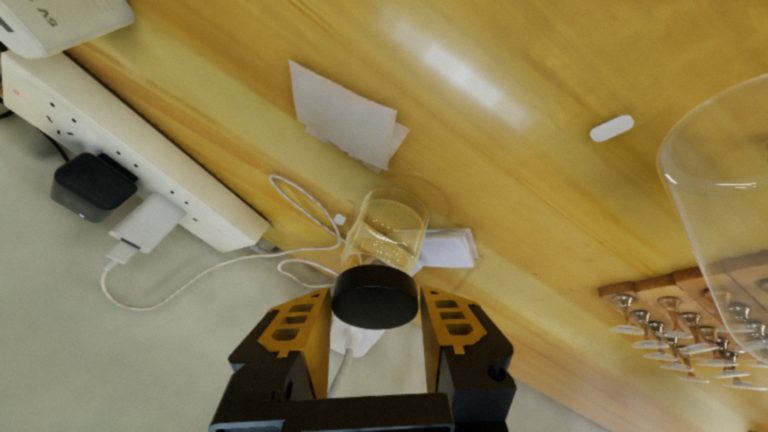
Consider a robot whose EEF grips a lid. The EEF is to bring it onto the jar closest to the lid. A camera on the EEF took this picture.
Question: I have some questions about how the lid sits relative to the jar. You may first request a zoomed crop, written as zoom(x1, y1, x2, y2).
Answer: zoom(290, 200, 450, 360)
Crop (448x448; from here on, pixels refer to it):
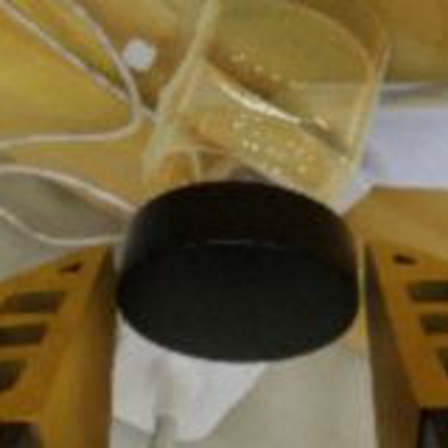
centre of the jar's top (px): (233, 203)
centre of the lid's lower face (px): (240, 248)
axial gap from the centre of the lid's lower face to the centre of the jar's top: 11.6 mm
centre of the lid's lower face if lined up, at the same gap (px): (216, 249)
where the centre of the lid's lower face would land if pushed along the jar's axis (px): (256, 201)
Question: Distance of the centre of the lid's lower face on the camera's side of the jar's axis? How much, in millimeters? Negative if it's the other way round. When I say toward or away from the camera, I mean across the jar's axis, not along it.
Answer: 4.8
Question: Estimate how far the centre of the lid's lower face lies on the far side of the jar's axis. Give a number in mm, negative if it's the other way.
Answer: -4.8
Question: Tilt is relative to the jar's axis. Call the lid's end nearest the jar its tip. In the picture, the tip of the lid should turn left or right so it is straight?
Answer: right
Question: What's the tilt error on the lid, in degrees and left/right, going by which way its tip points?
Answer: 15° left
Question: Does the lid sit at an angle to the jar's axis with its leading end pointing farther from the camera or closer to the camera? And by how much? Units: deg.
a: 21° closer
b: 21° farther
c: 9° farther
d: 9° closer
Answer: c
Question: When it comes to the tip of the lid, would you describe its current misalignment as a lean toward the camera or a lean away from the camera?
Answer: Away
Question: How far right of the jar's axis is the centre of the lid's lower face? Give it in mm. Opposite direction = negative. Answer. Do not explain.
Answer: 4.7
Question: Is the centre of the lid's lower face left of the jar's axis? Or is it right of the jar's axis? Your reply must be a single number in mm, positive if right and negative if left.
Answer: 4.7
